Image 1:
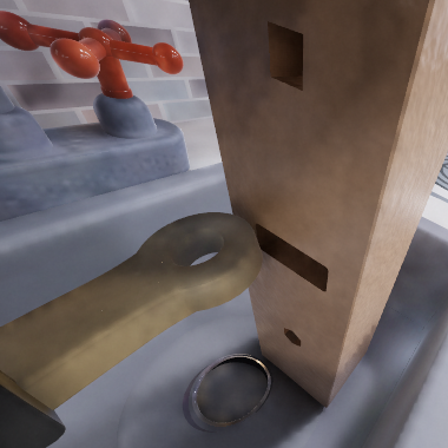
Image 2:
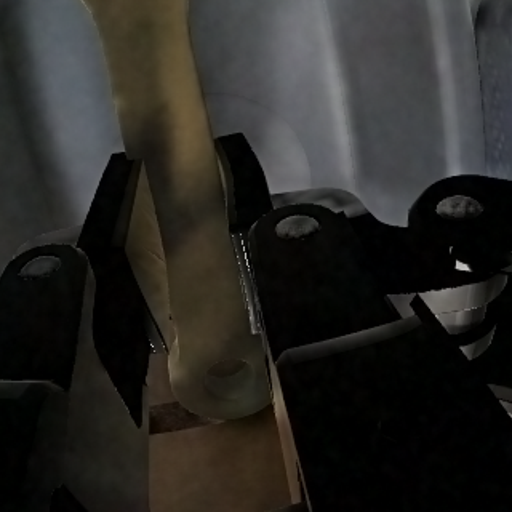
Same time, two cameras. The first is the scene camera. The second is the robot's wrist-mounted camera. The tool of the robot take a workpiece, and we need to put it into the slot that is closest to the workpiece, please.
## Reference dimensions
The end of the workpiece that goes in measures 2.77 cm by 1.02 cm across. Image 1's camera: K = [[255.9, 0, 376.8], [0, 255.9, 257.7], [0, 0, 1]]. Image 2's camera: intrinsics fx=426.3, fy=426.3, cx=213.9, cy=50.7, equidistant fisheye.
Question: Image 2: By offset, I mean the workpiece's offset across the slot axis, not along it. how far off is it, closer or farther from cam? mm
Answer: closer, 6 mm
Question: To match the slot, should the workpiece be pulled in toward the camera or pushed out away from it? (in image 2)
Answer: Pushed out
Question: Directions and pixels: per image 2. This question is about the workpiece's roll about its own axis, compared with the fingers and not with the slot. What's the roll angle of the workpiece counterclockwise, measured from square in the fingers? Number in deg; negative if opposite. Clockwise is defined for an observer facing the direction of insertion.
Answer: 6.0
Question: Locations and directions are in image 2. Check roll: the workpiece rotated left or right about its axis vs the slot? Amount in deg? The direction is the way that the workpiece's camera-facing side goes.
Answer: right, 4.1 deg
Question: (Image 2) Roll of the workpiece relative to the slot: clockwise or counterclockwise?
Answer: counterclockwise
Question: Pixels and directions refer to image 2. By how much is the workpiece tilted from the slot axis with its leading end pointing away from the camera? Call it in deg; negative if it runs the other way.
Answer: -7.8
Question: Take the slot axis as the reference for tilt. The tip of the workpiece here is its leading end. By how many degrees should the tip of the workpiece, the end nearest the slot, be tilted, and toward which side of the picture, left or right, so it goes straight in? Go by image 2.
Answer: 3.1° to the right
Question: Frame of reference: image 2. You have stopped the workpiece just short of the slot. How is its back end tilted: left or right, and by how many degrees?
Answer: Right, 3.1°
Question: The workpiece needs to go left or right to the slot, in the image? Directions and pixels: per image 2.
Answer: Left
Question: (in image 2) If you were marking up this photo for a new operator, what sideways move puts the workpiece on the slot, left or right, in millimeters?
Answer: Left, 14 mm
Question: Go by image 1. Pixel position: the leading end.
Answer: (248, 230)
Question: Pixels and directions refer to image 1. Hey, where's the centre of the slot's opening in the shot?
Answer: (290, 257)
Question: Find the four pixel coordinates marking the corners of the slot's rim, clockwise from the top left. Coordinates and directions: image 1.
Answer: (255, 221), (328, 269), (325, 293), (258, 248)
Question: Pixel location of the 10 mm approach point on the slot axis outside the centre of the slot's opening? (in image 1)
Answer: (263, 276)
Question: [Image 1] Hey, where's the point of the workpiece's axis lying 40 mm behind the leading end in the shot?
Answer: (90, 328)
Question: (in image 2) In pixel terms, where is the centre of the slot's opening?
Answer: (183, 414)
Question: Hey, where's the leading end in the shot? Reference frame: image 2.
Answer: (239, 407)
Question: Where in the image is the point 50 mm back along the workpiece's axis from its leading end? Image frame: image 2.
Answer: (194, 244)
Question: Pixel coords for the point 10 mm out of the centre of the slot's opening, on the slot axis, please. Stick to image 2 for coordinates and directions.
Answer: (173, 393)
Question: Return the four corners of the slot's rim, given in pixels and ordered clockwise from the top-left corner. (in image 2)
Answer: (132, 407), (233, 390), (239, 418), (131, 436)
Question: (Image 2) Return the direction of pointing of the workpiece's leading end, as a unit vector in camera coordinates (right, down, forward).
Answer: [0.21, 0.98, -0.07]
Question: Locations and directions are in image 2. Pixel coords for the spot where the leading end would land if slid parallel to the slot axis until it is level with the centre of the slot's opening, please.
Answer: (240, 411)
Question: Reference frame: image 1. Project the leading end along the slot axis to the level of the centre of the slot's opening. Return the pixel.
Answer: (254, 227)
